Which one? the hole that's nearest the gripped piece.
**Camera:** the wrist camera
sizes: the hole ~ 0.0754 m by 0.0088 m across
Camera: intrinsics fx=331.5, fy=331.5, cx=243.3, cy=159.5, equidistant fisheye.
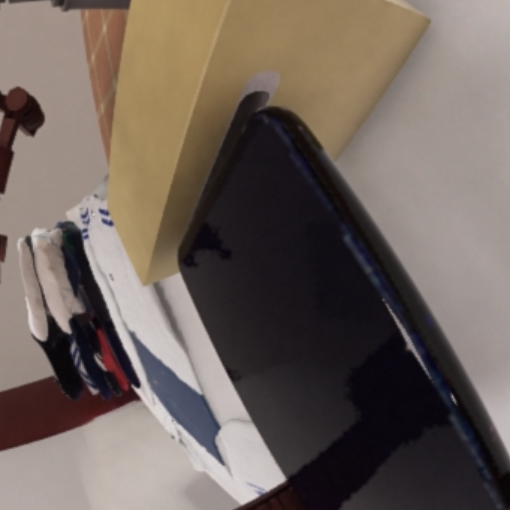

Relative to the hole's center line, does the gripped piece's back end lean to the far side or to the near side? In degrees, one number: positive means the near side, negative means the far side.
1
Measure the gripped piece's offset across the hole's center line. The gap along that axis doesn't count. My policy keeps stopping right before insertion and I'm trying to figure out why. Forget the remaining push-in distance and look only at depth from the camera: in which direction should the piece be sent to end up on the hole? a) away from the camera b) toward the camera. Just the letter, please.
a
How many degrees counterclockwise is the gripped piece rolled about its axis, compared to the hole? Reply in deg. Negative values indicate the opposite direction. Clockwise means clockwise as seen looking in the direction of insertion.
-2
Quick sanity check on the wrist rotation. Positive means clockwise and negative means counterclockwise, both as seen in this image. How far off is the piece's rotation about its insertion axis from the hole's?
2°
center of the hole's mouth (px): [212, 193]
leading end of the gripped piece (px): [212, 194]
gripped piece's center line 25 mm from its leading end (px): [253, 274]
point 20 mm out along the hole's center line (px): [249, 248]
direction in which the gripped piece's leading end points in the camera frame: [-0.44, -0.76, 0.49]
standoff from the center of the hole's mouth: 2.9 mm
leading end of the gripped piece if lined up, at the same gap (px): [217, 201]
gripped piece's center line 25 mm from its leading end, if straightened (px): [262, 269]
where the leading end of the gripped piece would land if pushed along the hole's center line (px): [207, 186]
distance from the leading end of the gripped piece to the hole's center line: 6.1 mm
